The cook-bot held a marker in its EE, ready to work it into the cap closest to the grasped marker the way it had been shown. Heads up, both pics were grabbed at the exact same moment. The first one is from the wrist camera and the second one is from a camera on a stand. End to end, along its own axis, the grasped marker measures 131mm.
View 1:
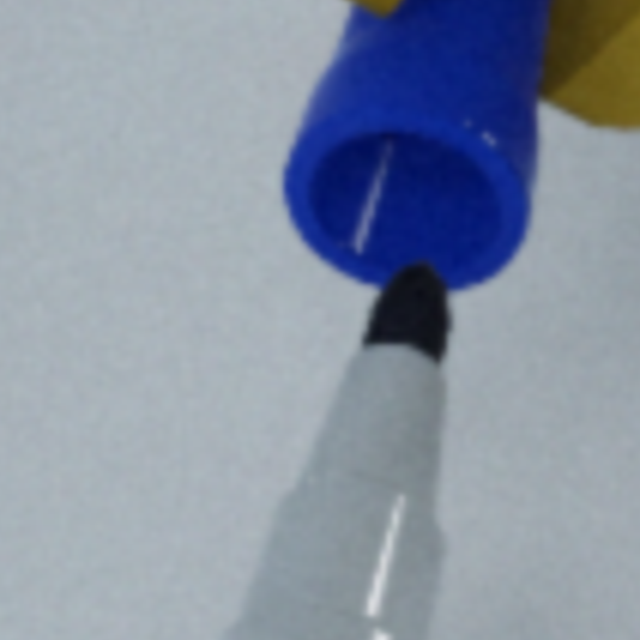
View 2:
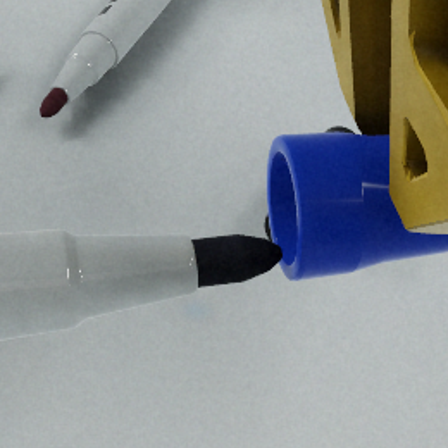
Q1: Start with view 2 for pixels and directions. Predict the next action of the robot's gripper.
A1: Move the marker 4 mm toward the top of the picture. Then push it straight in.
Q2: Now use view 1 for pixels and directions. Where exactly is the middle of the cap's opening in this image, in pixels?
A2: (404, 207)
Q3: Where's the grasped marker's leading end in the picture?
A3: (423, 267)
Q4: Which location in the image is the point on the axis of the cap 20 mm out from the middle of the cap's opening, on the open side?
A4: (339, 471)
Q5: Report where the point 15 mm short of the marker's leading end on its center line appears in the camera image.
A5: (375, 464)
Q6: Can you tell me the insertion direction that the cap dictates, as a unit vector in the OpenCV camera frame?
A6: [0.11, -0.73, 0.68]
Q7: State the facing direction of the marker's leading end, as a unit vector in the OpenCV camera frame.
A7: [0.12, -0.74, 0.66]
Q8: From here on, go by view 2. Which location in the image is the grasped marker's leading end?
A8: (281, 252)
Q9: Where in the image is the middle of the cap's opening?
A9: (282, 209)
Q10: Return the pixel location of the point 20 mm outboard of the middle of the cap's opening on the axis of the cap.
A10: (68, 230)
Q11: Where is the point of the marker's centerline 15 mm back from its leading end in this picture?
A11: (123, 272)
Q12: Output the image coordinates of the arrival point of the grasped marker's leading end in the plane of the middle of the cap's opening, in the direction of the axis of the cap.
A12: (286, 252)
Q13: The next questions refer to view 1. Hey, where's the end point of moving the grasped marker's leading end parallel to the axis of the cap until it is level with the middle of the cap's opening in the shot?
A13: (424, 262)
